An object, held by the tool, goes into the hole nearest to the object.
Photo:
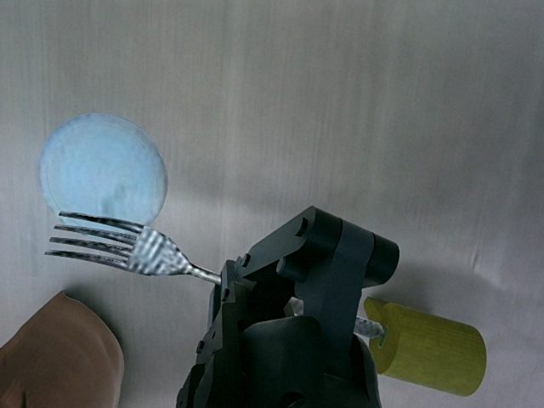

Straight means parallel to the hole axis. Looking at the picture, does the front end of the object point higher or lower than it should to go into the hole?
lower
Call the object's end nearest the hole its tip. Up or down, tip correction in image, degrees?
Up 2.4°
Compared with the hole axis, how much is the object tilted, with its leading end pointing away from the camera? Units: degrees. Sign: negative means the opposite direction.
+13.4
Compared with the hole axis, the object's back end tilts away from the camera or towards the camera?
towards
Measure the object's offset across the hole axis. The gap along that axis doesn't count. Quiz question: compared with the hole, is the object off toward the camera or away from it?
Toward it
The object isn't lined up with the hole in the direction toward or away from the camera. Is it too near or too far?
Too near
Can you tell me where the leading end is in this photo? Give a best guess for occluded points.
(382, 333)
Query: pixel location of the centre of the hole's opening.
(383, 337)
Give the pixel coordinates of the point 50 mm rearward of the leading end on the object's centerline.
(304, 307)
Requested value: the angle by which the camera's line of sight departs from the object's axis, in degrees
52.8°
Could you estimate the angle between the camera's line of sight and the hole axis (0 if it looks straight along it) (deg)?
66.0°
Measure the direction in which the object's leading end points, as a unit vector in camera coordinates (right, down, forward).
[0.88, 0.37, 0.29]
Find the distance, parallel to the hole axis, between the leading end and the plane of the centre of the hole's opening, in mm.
2.3 mm
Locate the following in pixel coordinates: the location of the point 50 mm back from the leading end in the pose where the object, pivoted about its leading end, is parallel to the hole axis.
(296, 309)
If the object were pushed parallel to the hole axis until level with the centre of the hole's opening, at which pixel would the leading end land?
(386, 335)
